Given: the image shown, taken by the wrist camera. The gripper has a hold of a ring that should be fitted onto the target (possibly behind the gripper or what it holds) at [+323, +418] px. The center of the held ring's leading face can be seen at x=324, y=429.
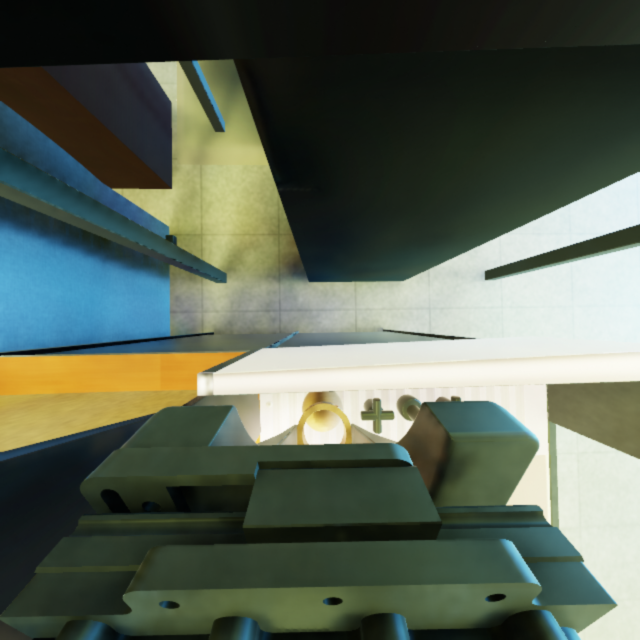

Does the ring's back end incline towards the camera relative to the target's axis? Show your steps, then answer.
If it were straight, the ring would be seen about 29° from end-on
It's seen about 12° from end-on
Its back end leans 29 - 12 = 17° towards the camera, so its leading end points away from the camera
Final answer: yes

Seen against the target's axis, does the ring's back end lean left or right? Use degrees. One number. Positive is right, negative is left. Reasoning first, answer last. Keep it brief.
Leading end at x=324, y=429
10 mm back along its center line: x=324, y=432
If it were straight, that would be at x=324, y=436
The difference has a component of 0.1 px left
At about 1.33 px/mm, that's 0.1 / 1.33 = 0.1 mm
Its back end leans asin(0.1 / 10) = 1° that way, so its leading end points right
Final answer: -1
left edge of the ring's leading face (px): x=298, y=431
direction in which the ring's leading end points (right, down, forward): [0.01, 0.32, 0.95]
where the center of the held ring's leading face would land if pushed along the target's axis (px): x=323, y=419
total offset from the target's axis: 0.4 mm
